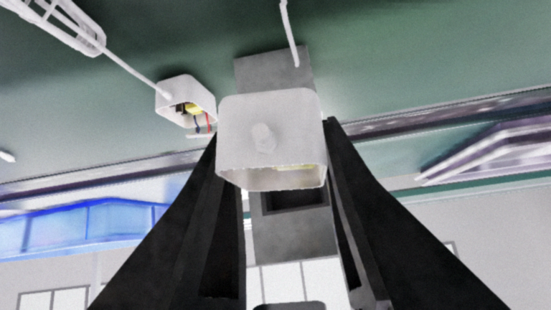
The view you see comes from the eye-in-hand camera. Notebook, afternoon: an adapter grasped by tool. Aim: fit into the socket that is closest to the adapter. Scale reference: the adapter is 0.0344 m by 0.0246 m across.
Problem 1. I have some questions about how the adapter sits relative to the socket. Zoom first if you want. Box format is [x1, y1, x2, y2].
[210, 90, 360, 240]
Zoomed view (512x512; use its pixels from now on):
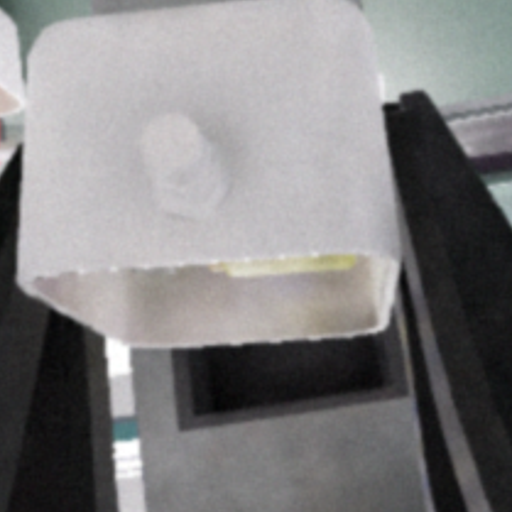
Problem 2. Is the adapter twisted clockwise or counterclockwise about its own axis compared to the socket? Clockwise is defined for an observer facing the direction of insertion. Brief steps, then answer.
Across its leading end, its midline runs from (147, 262) to (356, 246)
Matched to the socket, that would run from (148, 271) to (355, 236)
So it's rolled about 6° clockwise
Answer: Clockwise
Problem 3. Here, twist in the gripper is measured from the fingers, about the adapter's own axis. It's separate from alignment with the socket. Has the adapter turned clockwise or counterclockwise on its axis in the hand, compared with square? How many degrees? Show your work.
Across its leading end, its midline runs from (147, 262) to (356, 246)
Square in the fingers, that would run from (147, 266) to (355, 241)
So it's rolled about 3° clockwise
Answer: 3 deg clockwise
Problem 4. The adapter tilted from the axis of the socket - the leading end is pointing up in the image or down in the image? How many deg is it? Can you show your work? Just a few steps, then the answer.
Leading end at (250, 254)
50 mm back along its center line: (186, 118)
If it were straight, that would be at (190, 109)
The difference has a component of 8.6 px down in the image
At about 11.04 px/mm, that's 8.6 / 11.04 = 0.8 mm
Its tail end leans asin(0.8 / 50) = 1° that way, so its leading end points up in the image
Answer: 1 deg up
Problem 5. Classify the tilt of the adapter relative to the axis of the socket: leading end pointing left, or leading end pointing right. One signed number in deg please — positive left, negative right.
0
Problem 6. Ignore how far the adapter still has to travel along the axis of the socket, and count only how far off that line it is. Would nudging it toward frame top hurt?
Yes
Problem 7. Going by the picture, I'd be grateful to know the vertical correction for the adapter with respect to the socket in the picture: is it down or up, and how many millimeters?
Down, 2.2 mm
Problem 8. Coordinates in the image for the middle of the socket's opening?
(281, 329)
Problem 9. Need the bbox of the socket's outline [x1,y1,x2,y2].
[175, 243, 392, 416]
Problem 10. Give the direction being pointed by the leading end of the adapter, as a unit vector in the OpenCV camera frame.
[0.14, 0.26, 0.96]
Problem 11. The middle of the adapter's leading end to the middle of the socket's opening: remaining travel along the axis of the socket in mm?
Can't tell exactly when looking along the axis: about 34 to 52 mm. A side view would settle it.
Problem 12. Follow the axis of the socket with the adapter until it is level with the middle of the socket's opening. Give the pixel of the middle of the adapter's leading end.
(276, 317)
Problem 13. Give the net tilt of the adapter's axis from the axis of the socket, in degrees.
1
